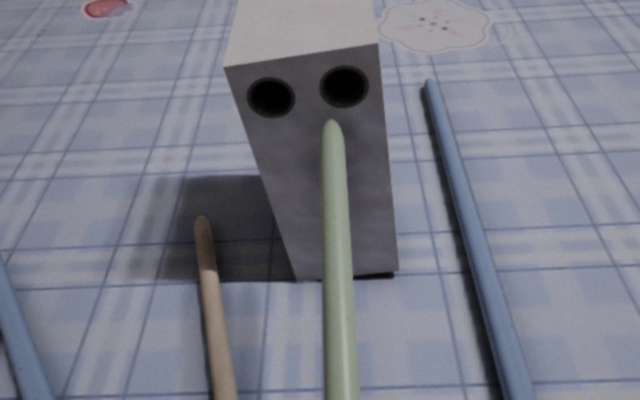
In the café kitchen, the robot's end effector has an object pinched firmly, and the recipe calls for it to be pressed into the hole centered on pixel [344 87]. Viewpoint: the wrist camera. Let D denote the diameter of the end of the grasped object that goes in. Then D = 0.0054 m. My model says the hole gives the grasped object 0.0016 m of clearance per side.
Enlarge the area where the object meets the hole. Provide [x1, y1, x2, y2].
[250, 20, 450, 220]
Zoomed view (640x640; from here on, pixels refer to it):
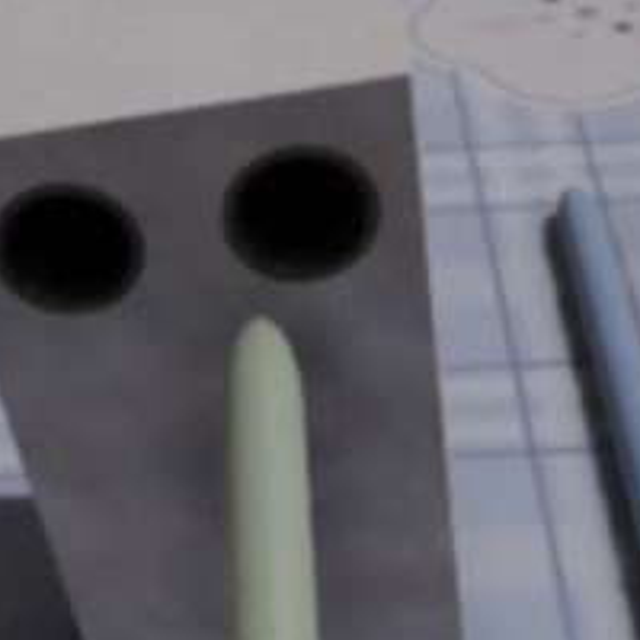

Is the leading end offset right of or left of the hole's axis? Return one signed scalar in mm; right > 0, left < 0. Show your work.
Leading end at [258, 321], hole at [301, 216]
Gap along the axis ≈ 1.6 mm
Pushed straight in, it lands at [258, 307]
Its miss has a component of 46.9 px left
Scale that way ≈ 15.11 px/mm
Offset = 46.9 / 15.11 = 3.1 mm
Answer: -3.1

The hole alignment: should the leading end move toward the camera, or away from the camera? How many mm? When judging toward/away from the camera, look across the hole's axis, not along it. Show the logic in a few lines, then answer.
Leading end at [258, 321], hole at [301, 216]
Gap along the axis ≈ 1.6 mm
Pushed straight in, it lands at [258, 307]
Its miss has a component of 88.7 px away from the camera
Scale that way ≈ 12.66 px/mm
Offset = 88.7 / 12.66 = 7.0 mm
Answer: toward, 7.0 mm

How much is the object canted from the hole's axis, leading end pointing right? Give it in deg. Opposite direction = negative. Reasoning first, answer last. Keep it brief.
Leading end at [258, 321]
10 mm back along its center line: [263, 443]
If it were straight, that would be at [262, 417]
The difference has a component of 0.1 px right
At about 15.78 px/mm, that's 0.1 / 15.78 = 0.0 mm
Its rear end leans asin(0.0 / 10) = 0° that way
Answer: 0

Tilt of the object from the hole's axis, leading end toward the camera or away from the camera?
toward

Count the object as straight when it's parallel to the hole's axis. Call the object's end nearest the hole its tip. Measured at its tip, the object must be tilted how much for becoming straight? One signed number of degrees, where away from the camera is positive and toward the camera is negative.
+14°

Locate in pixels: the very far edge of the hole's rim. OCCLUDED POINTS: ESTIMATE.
[303, 272]

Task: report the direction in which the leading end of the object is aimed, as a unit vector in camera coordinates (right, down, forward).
[-0.02, -0.86, 0.51]

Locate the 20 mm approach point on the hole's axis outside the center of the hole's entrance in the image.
[314, 415]

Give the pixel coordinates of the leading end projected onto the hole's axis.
[301, 230]

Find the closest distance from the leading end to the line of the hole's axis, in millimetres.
7.7 mm
